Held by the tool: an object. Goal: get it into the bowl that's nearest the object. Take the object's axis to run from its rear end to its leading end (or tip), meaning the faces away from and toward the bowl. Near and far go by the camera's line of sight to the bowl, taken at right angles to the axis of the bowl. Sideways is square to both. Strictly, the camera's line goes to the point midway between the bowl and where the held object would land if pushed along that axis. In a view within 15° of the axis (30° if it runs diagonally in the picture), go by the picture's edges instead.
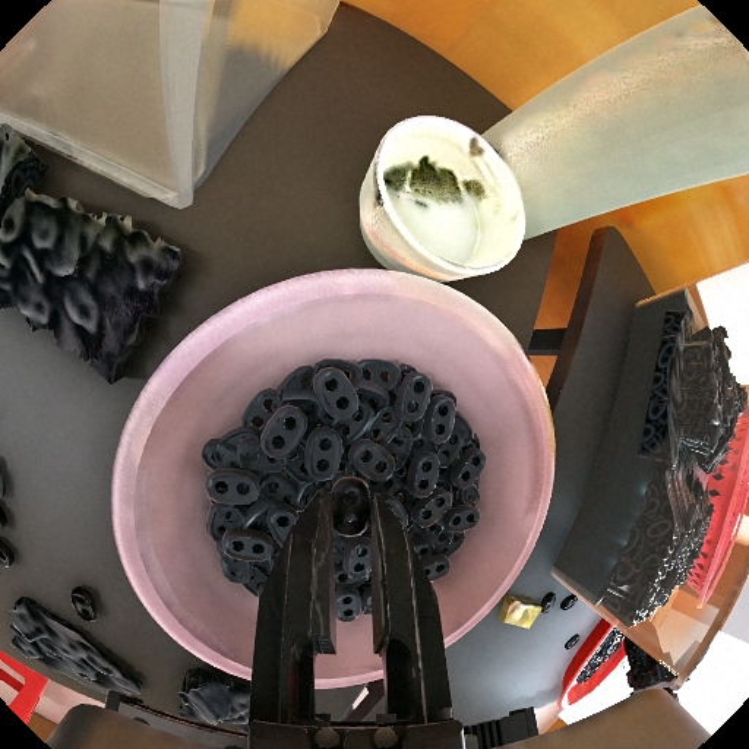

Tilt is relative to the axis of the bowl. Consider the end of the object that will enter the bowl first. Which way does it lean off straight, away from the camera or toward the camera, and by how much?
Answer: Away from the camera, 9°

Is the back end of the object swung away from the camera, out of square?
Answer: No

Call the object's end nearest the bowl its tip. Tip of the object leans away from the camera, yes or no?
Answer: Yes

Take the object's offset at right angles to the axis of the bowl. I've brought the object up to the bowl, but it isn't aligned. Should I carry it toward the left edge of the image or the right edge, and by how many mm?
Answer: The right edge, 2.8 mm

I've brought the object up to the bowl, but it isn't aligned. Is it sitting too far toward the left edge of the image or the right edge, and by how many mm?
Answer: The left edge, 2.8 mm

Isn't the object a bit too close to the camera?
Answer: Yes

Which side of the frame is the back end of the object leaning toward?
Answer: Left

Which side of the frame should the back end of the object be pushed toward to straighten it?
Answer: Right

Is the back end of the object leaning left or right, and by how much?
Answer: Left, 14°
